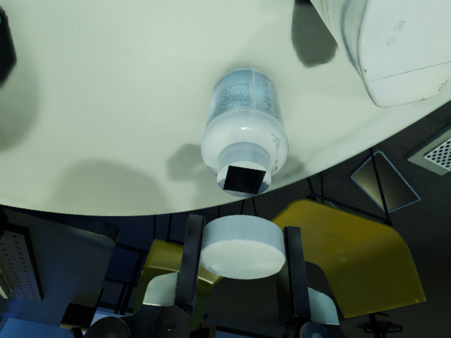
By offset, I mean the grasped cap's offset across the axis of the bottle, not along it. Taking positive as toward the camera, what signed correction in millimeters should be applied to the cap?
+2.1 mm

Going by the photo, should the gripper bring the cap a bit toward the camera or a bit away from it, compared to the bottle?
A bit toward the camera, 2.1 mm.

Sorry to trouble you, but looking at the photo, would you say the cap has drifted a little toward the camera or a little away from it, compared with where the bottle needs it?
away
